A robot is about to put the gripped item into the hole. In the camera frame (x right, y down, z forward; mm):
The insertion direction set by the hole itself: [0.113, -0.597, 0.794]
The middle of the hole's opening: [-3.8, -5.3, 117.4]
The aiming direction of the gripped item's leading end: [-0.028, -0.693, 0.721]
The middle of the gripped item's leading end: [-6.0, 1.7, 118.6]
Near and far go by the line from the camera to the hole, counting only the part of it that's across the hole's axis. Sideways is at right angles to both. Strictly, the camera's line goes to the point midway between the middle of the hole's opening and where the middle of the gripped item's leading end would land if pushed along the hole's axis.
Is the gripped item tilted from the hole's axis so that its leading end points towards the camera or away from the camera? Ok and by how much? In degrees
5° towards
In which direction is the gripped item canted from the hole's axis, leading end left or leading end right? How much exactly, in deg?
9° left
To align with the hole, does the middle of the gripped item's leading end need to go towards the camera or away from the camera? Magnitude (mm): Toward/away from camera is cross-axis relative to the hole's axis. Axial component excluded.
7 mm towards
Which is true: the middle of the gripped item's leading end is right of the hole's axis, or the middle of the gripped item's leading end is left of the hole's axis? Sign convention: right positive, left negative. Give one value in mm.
0
